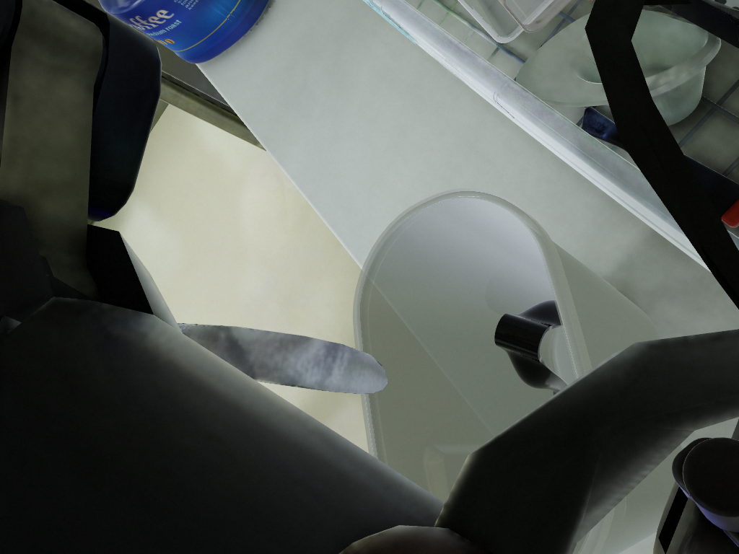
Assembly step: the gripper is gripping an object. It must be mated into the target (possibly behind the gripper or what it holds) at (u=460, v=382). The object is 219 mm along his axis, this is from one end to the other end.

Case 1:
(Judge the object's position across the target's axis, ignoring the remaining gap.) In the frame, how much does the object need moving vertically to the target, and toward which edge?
4.4 mm, toward the top edge
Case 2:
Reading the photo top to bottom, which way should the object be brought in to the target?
Toward the top
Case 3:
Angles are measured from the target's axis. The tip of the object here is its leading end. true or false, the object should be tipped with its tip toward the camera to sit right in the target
false
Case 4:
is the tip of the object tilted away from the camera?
no
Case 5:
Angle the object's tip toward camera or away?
away
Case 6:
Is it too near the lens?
No
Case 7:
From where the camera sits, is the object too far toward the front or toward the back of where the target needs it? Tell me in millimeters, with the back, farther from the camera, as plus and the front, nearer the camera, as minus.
+27.7 mm
